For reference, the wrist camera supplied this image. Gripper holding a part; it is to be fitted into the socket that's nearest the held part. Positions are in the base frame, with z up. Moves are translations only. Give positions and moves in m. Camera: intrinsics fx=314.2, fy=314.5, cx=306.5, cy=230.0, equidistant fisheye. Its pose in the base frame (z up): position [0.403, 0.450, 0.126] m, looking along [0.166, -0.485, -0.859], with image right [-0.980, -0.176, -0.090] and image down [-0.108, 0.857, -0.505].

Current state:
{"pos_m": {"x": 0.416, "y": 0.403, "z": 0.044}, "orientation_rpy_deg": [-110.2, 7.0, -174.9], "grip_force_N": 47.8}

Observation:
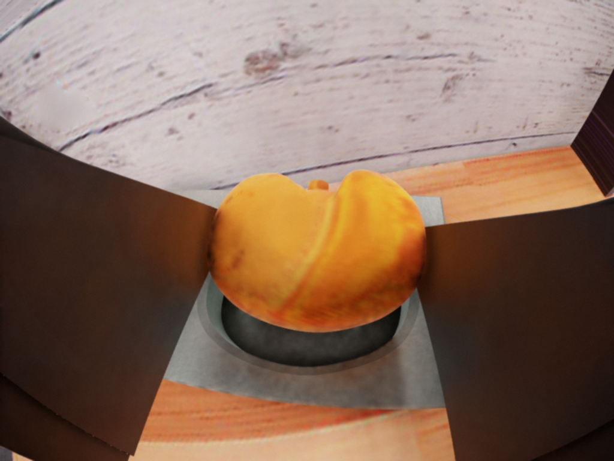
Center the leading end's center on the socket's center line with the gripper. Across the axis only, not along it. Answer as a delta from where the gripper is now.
{"x": 0.003, "y": 0.008, "z": 0.000}

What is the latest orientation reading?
[-110.2, 7.0, -174.9]
